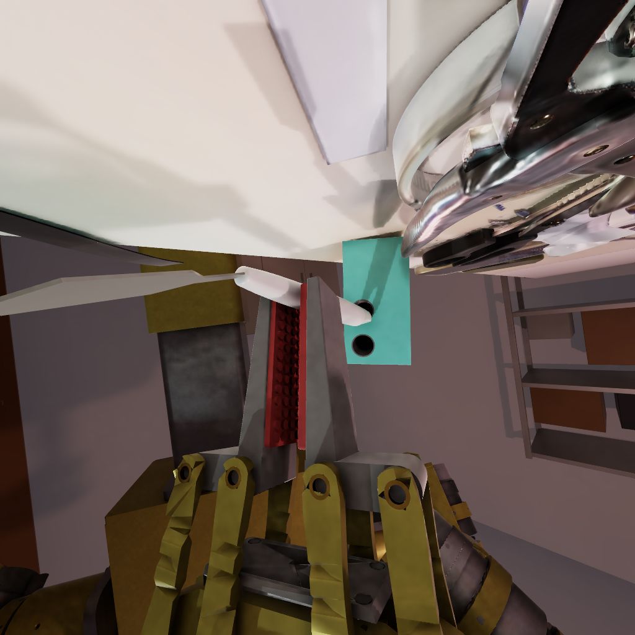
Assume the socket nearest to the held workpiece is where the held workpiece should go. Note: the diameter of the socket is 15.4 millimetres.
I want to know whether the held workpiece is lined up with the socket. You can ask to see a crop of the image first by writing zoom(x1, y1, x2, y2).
zoom(330, 260, 430, 360)
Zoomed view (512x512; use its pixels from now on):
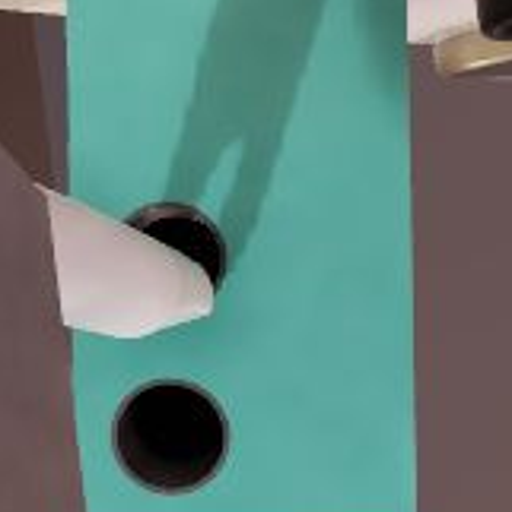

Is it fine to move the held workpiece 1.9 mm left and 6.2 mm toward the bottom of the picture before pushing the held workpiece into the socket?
No. That move goes the wrong way. Tilt the held workpiece's back end 13.0 degrees right and 6.2 degrees toward the bottom of the picture, pivoting on its leading end. Move the held workpiece 1.9 mm left and 6.2 mm toward the top of the picture. Then guide it straight in.
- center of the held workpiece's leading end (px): (179, 303)
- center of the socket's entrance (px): (166, 260)
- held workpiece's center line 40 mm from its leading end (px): (91, 273)
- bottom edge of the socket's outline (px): (166, 312)
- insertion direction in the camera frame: [0.20, -0.02, 0.98]
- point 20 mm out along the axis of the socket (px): (160, 259)
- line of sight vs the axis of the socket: 2.5 degrees
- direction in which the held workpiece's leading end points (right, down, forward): [0.42, 0.09, 0.90]

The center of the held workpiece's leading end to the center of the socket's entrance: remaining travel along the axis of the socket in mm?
Hard to tell when looking along the axis: about 0 to 17 mm. A look from the side would settle it.
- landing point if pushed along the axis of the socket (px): (179, 302)
